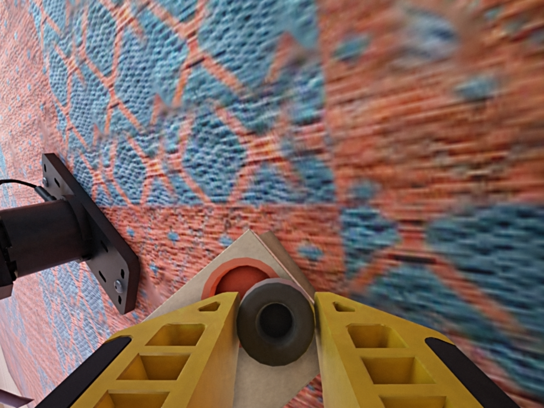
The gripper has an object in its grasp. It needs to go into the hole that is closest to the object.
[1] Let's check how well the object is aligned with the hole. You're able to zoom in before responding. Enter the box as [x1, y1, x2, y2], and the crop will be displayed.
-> [180, 148, 440, 408]
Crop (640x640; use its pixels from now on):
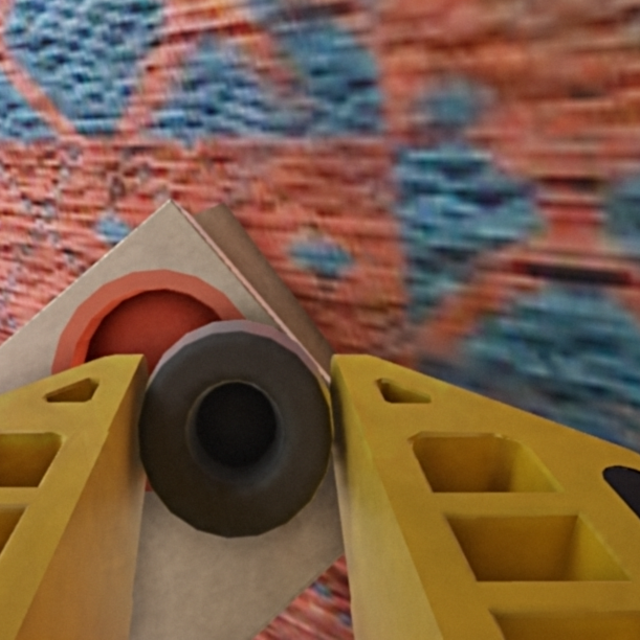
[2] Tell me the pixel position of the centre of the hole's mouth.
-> (155, 377)
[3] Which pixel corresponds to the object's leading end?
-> (236, 416)
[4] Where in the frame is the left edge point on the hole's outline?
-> (69, 376)
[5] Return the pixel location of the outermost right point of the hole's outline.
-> (243, 377)
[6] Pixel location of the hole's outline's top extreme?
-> (157, 287)
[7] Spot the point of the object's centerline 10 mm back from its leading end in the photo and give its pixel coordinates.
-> (235, 428)
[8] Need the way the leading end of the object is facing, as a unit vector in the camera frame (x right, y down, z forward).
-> [0.03, 0.22, 0.97]
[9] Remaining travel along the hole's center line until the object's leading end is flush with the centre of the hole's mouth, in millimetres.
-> Can't tell exactly from nearly end-on: roughly 7 to 20 mm. A look from the side would settle it.
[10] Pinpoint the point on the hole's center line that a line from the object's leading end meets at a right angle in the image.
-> (141, 386)
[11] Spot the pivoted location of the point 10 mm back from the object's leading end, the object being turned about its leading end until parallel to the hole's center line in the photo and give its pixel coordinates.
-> (232, 430)
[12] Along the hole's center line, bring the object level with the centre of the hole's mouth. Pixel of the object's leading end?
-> (241, 403)
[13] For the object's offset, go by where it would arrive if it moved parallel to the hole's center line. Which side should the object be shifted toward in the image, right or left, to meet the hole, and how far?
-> Left, 13.1 mm
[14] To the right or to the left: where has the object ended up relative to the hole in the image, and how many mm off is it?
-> To the right, 13.1 mm
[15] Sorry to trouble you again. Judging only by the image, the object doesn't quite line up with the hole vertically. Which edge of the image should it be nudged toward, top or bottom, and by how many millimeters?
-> Top, 3.8 mm
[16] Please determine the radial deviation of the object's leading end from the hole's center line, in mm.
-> 13.6 mm
